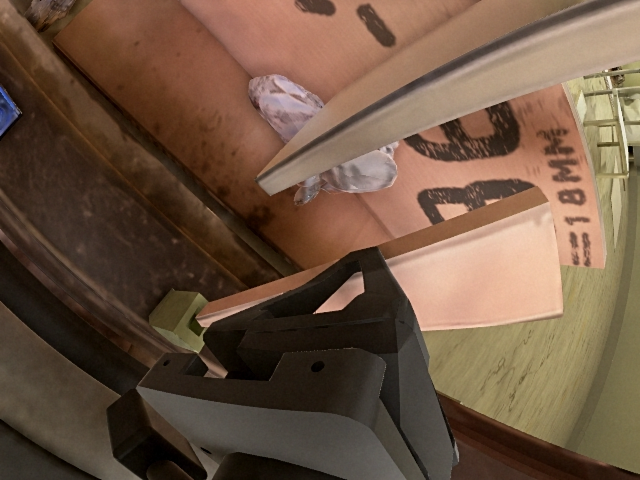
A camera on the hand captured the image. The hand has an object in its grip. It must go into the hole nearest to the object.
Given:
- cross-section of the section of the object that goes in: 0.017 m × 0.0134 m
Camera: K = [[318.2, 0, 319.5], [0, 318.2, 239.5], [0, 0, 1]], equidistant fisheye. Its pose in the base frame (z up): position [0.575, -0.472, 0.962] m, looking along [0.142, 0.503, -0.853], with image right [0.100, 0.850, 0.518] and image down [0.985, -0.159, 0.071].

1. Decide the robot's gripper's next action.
Tilt the object's rear end 9 degrees toward the bottom of the picture and 4 degrees toward the viewer, pivoting on its leading end. Roll it 14 degrees anticlockwise, as seen from its rear end. Move the object 5.9 mm toward the bottom of the picture and 1.0 mm toward the viewer. Then push it straight in.
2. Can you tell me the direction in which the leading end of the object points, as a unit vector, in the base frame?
[0.20, -0.52, -0.83]
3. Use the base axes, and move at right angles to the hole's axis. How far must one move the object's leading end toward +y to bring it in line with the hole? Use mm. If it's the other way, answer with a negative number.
-3.1
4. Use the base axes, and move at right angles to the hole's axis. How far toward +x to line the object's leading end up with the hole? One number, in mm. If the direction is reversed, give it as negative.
4.8
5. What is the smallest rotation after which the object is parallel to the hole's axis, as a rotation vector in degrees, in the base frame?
[8, 6, -2]
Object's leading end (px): [204, 314]
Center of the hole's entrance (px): [198, 321]
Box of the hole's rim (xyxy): [185, 306, 211, 337]
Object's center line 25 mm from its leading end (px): [227, 312]
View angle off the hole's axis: 32 degrees
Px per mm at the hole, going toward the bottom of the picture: 1.4
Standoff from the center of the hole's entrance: 5.5 mm
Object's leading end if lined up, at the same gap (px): [202, 322]
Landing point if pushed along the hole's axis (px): [200, 313]
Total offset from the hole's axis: 6.0 mm
